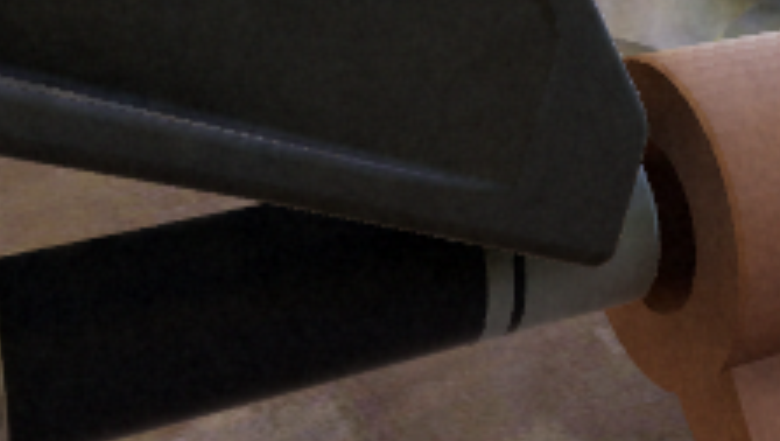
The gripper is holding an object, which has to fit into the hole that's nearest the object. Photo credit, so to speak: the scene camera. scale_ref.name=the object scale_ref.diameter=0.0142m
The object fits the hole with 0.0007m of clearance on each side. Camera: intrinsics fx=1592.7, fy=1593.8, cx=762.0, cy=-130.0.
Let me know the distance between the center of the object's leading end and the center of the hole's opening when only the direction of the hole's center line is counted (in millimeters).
2.4 mm
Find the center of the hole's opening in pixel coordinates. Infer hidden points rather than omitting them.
[650, 225]
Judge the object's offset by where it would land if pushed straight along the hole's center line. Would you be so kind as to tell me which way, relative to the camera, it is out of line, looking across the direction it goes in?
Toward the camera
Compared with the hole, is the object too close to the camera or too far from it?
Too close
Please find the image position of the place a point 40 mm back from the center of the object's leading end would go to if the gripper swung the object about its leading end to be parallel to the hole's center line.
[139, 324]
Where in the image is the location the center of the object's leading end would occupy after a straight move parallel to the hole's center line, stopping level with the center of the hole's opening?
[658, 207]
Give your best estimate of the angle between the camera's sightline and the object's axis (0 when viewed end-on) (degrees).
64°
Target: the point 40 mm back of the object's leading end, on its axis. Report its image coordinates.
[139, 330]
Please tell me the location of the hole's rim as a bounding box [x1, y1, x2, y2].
[608, 136, 696, 315]
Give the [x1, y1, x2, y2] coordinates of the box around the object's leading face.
[596, 131, 674, 295]
